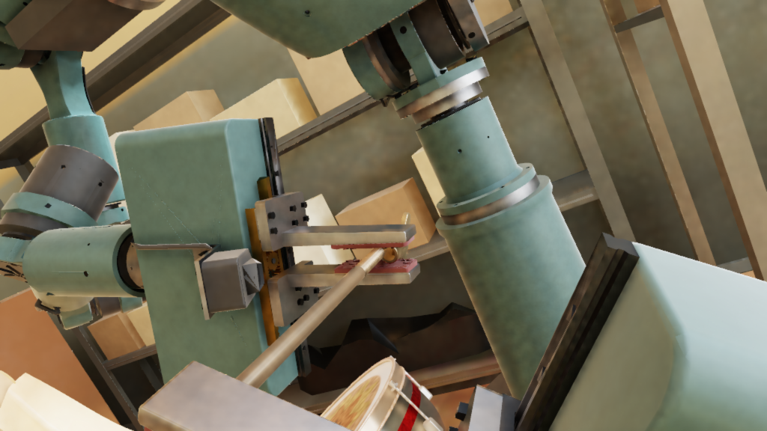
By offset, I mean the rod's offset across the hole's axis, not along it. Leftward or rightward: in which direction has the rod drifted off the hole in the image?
Leftward

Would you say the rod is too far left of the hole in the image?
Yes

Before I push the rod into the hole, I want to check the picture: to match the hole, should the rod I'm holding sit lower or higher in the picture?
lower

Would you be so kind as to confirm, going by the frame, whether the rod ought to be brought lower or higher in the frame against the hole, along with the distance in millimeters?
Lower, 1.0 mm

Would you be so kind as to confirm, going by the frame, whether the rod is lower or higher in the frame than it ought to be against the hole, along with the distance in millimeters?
Higher, 1.0 mm

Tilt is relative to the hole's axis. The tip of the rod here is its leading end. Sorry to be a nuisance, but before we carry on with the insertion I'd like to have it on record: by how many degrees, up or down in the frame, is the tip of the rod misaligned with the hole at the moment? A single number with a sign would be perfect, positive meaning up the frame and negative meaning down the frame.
+5°

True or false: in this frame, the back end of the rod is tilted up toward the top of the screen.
False
